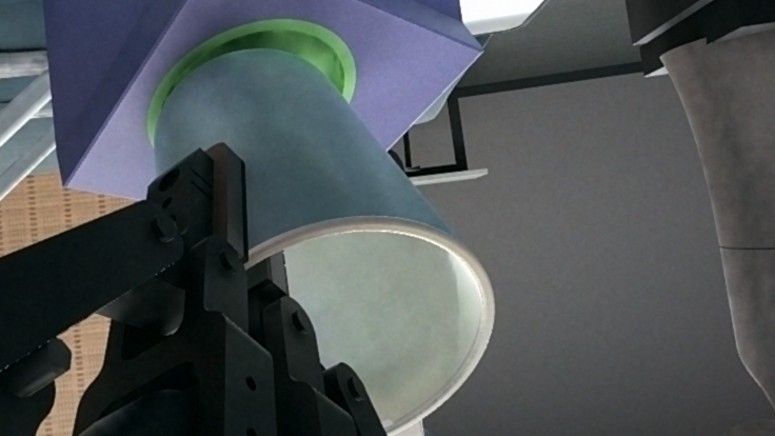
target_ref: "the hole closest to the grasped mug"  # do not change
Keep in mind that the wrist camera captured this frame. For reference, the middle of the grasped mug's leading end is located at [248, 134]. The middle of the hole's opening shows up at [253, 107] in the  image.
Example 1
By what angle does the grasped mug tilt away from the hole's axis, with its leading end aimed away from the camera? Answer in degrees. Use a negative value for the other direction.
17
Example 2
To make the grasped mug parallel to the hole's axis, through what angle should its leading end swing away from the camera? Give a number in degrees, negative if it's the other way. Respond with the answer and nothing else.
-17
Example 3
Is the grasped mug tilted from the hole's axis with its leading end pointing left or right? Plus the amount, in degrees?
right, 1 degree
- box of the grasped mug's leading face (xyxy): [154, 47, 340, 209]
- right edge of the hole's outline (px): [343, 68]
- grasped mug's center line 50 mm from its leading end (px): [283, 223]
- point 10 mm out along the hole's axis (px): [262, 127]
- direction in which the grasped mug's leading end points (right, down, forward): [-0.16, -0.54, 0.82]
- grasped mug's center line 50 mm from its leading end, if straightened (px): [299, 252]
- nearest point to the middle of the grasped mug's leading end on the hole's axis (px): [262, 127]
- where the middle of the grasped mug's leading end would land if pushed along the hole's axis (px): [240, 113]
